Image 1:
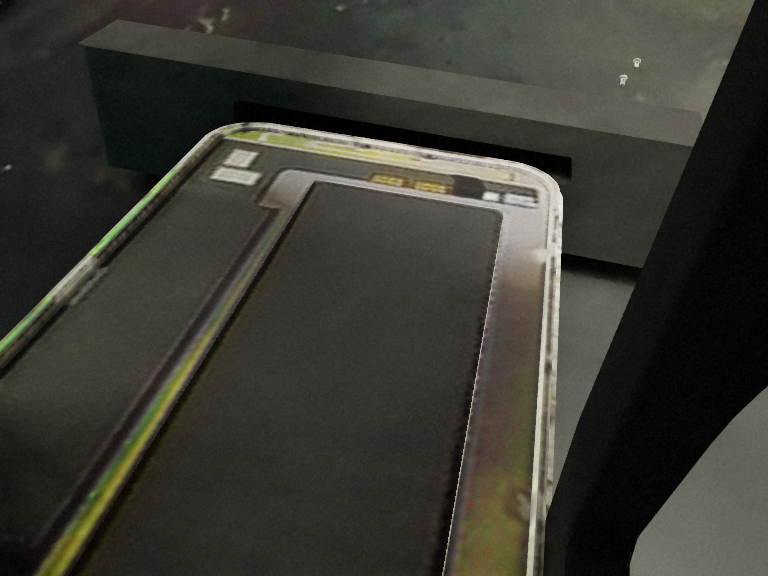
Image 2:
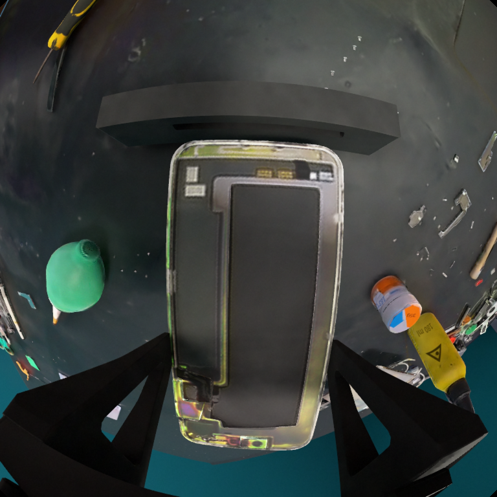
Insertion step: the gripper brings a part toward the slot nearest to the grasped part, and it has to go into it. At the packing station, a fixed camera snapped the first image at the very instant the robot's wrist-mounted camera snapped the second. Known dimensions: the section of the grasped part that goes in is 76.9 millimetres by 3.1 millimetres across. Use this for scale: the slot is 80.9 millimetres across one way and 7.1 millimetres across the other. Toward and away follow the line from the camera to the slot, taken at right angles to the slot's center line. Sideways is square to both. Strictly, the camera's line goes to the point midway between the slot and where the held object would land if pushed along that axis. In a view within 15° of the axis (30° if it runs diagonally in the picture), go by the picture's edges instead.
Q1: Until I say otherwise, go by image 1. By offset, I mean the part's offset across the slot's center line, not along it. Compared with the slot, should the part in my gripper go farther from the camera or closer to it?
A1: It should go farther from the camera.
